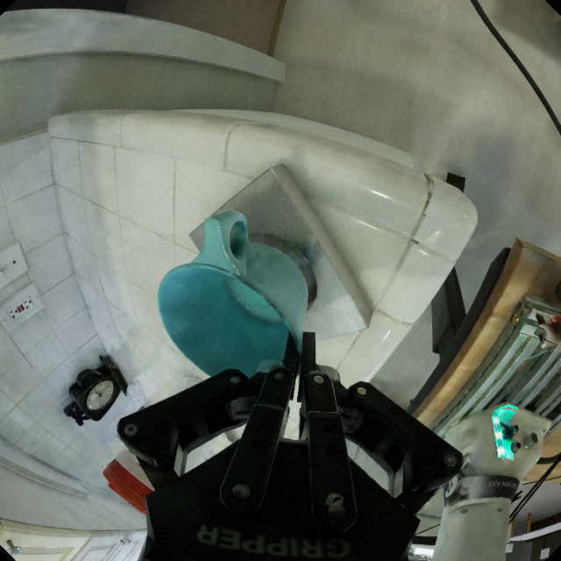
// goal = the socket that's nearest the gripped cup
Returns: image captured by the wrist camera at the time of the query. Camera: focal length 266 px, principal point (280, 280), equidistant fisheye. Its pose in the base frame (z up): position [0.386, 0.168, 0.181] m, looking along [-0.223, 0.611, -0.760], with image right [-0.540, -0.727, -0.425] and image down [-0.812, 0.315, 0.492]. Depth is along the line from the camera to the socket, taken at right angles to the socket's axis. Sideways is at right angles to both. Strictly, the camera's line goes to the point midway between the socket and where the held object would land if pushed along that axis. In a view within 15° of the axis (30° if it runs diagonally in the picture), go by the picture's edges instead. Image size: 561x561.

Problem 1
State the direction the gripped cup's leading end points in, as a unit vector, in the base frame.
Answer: [0.04, 0.06, -1.00]
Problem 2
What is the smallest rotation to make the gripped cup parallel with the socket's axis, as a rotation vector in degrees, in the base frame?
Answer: [-3, 2, 0]
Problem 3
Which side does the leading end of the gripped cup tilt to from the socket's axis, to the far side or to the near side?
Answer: Far side
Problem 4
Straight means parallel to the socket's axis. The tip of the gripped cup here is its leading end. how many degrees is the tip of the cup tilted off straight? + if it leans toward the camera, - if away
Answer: -2°
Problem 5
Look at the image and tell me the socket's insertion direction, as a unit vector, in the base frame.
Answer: [0.00, 0.00, -1.00]
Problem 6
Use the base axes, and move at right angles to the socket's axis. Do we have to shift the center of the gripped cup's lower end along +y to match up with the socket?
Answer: Yes
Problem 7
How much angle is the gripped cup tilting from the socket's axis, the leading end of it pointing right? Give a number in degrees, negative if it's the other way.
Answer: -3
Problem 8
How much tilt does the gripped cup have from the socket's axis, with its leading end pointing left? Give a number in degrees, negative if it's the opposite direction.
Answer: +3
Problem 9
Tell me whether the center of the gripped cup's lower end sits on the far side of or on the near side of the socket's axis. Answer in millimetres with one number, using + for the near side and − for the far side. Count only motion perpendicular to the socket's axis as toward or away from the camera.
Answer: +3.4
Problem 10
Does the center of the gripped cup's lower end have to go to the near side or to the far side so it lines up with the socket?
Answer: Far side
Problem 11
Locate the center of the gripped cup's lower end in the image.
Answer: (265, 283)
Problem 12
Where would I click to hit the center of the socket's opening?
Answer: (270, 278)
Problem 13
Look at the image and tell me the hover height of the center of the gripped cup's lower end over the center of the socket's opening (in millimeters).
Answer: 12.3 mm
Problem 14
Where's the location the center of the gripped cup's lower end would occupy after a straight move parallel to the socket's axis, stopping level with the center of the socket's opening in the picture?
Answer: (272, 276)
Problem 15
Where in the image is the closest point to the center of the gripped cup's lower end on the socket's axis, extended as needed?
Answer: (263, 286)
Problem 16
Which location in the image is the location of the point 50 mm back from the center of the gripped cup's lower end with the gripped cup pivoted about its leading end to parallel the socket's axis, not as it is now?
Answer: (227, 324)
